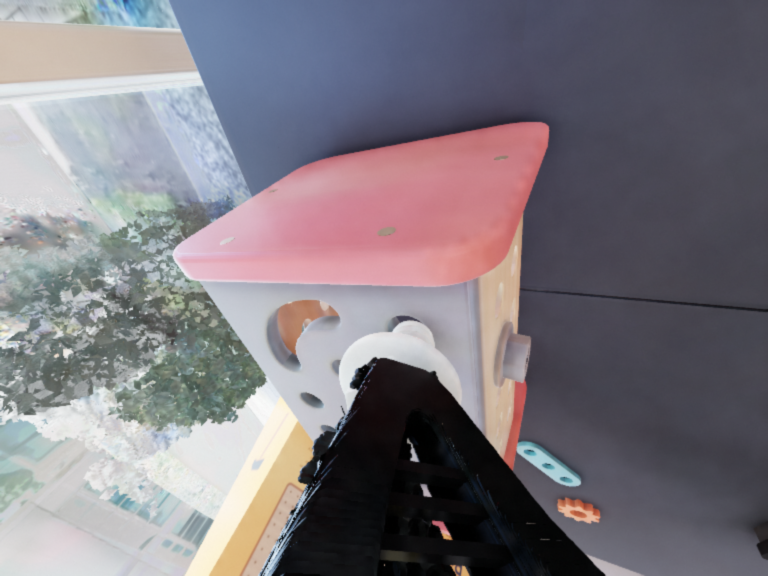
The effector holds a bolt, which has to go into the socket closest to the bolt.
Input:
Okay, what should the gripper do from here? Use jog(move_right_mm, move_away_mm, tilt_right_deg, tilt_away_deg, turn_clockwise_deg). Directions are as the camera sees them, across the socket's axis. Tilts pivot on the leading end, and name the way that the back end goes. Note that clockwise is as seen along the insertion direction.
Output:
jog(-2.5, 3.1, -1, 14, 0)

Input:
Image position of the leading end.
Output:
(414, 335)

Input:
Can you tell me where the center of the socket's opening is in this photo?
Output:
(407, 332)

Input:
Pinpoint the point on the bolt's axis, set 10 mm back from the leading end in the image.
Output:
(407, 353)

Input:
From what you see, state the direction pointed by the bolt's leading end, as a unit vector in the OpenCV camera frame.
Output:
[0.28, -0.41, 0.87]

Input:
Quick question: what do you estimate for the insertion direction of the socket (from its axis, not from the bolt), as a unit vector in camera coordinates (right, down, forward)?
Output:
[0.35, -0.60, 0.72]

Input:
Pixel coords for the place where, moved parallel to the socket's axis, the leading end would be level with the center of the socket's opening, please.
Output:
(416, 329)

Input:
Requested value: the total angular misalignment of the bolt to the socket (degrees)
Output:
14°
